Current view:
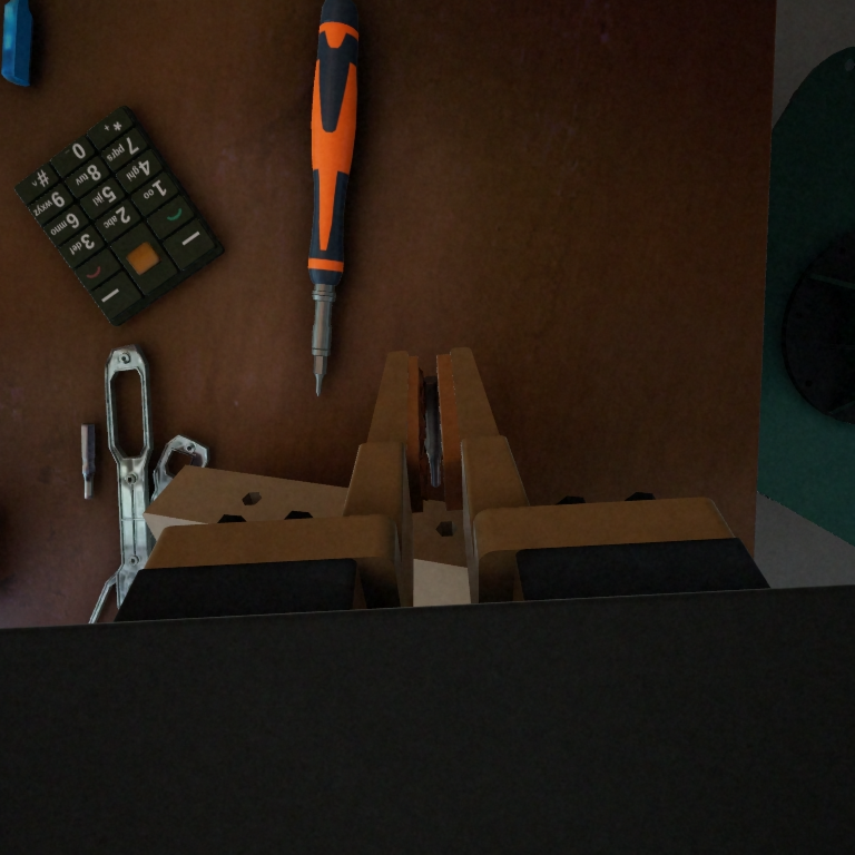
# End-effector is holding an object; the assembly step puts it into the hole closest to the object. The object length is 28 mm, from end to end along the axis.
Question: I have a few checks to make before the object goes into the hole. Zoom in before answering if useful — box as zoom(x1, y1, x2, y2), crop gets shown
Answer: zoom(360, 380, 590, 610)
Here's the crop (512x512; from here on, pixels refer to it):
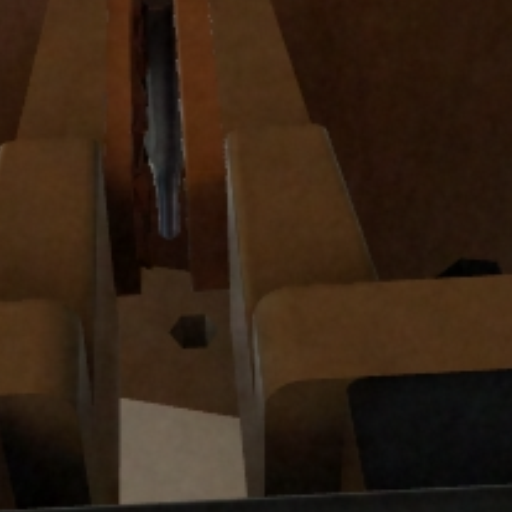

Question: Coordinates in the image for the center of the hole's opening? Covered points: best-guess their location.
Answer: (193, 331)

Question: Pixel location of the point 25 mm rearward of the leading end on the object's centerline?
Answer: (160, 26)

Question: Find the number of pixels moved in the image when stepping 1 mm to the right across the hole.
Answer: 8.7

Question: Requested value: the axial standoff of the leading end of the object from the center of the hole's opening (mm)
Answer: 15.1 mm

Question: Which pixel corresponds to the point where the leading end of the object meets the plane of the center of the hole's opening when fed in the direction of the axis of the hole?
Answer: (176, 328)

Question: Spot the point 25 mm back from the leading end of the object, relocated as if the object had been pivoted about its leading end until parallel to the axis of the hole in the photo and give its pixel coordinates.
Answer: (155, 45)

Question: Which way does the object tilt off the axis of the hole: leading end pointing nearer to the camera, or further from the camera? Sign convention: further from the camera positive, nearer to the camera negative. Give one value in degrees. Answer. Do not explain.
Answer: -8.3

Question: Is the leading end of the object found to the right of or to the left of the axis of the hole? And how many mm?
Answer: left, 2.0 mm

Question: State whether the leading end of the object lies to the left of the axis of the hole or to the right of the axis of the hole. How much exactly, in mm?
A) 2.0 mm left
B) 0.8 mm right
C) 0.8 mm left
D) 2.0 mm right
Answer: A

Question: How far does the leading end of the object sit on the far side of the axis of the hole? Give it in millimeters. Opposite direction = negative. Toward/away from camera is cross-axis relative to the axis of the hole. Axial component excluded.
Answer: +0.5

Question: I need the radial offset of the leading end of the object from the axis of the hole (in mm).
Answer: 2.1 mm
